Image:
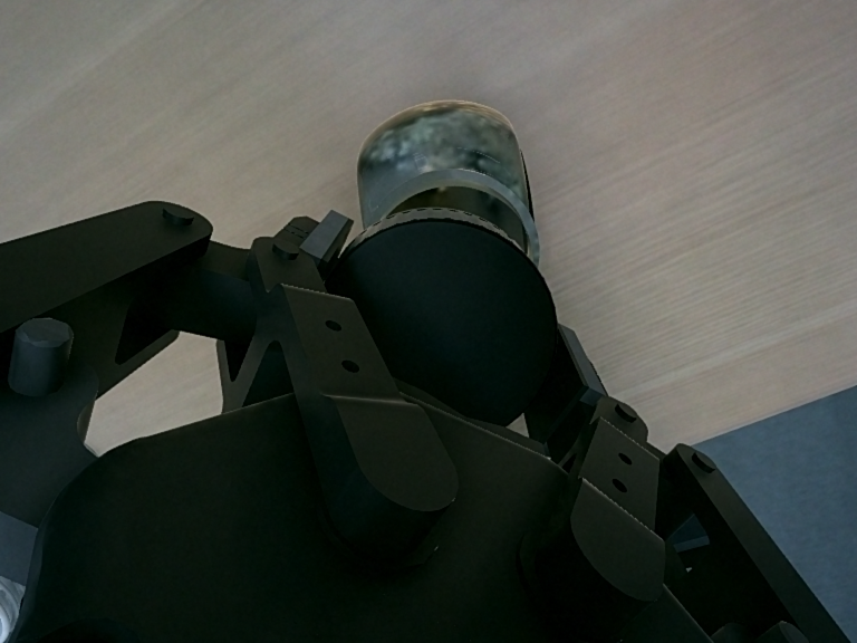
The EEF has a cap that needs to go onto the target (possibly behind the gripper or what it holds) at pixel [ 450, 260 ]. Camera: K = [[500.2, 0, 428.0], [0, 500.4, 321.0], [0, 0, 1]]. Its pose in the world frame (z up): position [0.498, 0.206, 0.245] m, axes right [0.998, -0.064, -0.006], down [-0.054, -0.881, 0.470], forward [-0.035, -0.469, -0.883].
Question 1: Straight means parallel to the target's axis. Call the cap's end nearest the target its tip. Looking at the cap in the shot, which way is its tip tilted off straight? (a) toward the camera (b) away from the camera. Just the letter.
b

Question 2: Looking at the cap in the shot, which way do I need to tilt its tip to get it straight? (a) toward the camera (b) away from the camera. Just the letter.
a

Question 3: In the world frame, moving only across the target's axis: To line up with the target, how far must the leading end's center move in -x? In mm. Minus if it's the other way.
-6.7

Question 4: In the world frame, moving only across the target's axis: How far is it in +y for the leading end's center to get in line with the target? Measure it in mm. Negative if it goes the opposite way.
3.9

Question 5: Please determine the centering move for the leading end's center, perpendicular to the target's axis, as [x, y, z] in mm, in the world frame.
[6.7, 3.9, 0.0]

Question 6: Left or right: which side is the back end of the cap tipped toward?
Right

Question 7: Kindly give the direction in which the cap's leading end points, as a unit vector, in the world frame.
[-0.05, -0.16, -0.99]

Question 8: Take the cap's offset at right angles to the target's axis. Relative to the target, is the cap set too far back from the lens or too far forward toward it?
Too far back from the lens, 4.0 mm.

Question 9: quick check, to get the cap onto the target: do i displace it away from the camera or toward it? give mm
toward the camera, 4.0 mm
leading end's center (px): [432, 319]
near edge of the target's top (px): [447, 168]
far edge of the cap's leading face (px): [438, 415]
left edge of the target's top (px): [361, 264]
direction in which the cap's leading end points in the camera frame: [-0.04, -0.32, 0.95]
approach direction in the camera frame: [0.01, -0.47, 0.88]
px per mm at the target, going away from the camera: 2.7
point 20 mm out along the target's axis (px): [452, 282]
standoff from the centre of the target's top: 36.3 mm
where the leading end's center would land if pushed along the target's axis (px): [432, 271]
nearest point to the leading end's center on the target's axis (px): [454, 305]
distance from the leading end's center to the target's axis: 7.7 mm
